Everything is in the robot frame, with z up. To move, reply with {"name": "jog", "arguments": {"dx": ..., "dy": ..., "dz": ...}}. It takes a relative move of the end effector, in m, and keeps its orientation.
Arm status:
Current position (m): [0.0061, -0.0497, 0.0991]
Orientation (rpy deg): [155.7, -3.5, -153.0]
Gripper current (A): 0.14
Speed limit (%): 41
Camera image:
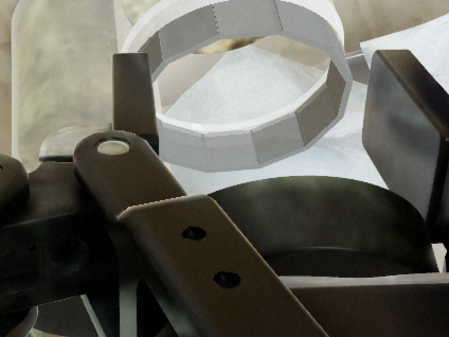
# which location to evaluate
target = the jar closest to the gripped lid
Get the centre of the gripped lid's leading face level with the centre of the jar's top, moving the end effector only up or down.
{"name": "jog", "arguments": {"dx": 0.0000, "dy": 0.0000, "dz": -0.0330}}
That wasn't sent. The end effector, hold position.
{"name": "jog", "arguments": {"dx": 0.0000, "dy": 0.0000, "dz": 0.0000}}
